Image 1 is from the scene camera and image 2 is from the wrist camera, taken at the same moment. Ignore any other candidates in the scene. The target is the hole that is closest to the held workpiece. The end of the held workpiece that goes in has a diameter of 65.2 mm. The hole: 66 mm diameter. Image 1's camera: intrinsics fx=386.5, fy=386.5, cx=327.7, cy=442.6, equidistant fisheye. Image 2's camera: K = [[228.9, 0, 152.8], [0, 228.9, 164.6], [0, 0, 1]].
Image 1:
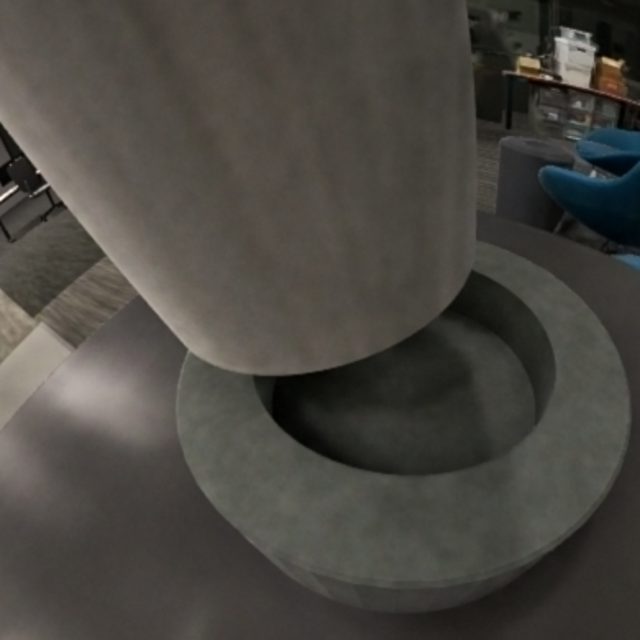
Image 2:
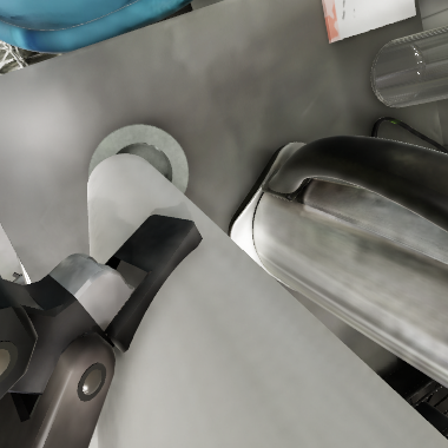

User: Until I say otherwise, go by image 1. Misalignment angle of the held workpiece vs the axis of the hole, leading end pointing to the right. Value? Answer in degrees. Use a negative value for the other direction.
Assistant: +6
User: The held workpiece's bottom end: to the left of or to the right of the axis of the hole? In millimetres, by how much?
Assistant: 17 mm left
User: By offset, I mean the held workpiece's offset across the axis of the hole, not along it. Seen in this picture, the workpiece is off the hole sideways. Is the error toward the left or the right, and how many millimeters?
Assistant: Toward the left, 17 mm
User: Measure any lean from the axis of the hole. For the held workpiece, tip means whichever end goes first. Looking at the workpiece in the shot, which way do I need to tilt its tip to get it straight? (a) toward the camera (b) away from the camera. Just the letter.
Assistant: a
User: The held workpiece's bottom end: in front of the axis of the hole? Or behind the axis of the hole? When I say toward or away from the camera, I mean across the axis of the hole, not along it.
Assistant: behind
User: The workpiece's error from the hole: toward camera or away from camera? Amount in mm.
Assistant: Away from camera, 12 mm.
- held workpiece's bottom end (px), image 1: (311, 247)
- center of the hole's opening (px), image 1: (403, 336)
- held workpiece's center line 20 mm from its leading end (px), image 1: (280, 165)
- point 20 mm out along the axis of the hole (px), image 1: (401, 255)
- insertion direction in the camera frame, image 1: [0.15, 0.53, 0.84]
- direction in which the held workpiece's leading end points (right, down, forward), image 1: [0.25, 0.38, 0.89]
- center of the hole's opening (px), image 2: (141, 175)
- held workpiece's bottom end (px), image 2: (124, 187)
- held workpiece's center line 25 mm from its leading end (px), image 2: (128, 198)
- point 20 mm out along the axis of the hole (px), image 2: (144, 178)
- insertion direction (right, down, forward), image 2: [-0.21, -0.09, 0.97]
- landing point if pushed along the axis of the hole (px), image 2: (122, 184)
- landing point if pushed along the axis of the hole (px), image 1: (325, 311)
